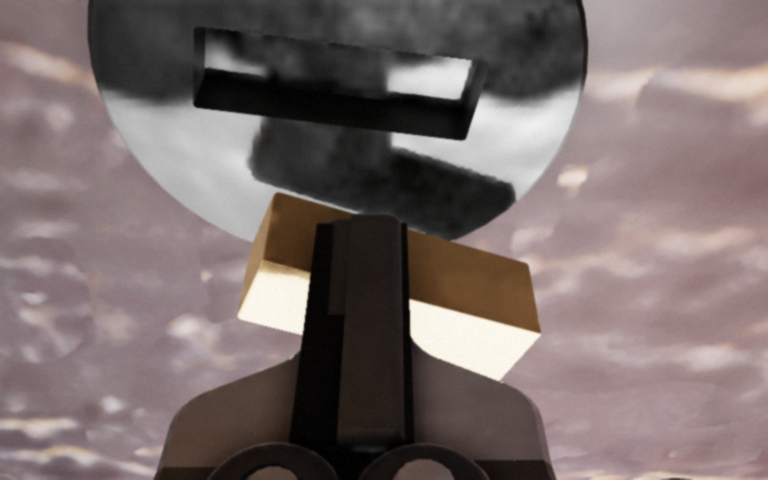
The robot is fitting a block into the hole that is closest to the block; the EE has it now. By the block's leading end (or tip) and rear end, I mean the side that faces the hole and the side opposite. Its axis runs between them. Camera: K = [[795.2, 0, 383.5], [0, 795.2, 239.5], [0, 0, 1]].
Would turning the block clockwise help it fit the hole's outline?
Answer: No.
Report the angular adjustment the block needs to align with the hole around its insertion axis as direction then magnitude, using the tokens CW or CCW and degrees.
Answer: CCW 14
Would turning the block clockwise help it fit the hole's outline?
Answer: No.
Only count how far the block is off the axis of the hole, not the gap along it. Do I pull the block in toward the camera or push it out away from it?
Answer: Pull it in toward the camera, 22 mm.
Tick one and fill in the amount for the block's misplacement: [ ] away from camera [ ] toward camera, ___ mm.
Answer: Away from camera, 22 mm
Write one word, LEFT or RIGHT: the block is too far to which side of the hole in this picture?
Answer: RIGHT
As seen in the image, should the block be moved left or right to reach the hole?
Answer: Left
